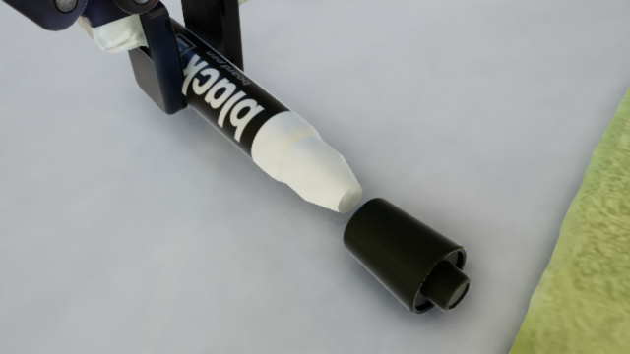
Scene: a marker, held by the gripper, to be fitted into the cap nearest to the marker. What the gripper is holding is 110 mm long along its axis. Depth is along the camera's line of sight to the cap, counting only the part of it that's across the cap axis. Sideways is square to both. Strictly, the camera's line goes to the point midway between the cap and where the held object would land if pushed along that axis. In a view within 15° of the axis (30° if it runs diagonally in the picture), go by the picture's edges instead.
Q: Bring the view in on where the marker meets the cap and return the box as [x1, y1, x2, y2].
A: [180, 70, 430, 320]
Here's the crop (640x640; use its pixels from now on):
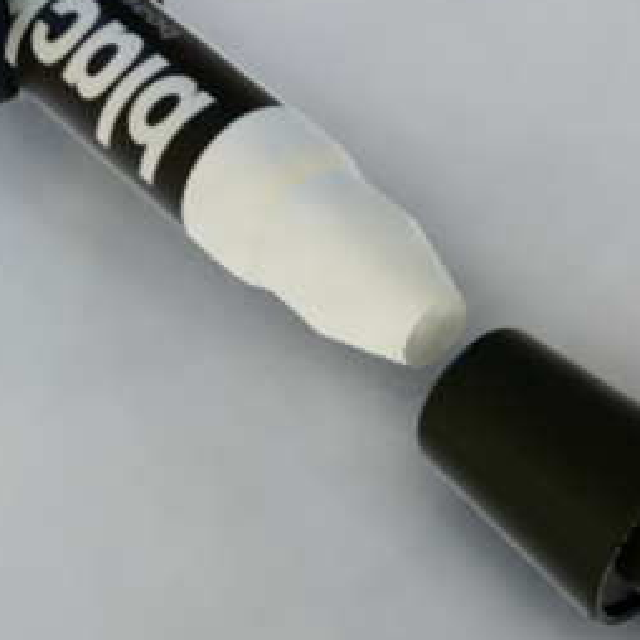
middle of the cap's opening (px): (476, 395)
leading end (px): (435, 332)
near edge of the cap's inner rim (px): (445, 373)
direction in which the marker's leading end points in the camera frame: [0.64, 0.54, -0.54]
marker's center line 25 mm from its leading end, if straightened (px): (268, 206)
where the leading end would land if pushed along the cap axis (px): (478, 365)

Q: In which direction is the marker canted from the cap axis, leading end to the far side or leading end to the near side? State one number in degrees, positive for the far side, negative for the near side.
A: 1

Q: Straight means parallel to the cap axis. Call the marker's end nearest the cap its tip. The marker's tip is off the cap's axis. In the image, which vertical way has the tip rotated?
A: Down

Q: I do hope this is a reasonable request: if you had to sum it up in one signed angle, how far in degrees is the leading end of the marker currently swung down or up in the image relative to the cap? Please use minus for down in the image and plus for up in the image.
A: -2°

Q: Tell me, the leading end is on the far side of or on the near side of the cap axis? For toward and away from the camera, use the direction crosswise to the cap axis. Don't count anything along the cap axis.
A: near side

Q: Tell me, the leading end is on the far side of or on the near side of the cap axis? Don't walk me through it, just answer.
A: near side
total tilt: 3°
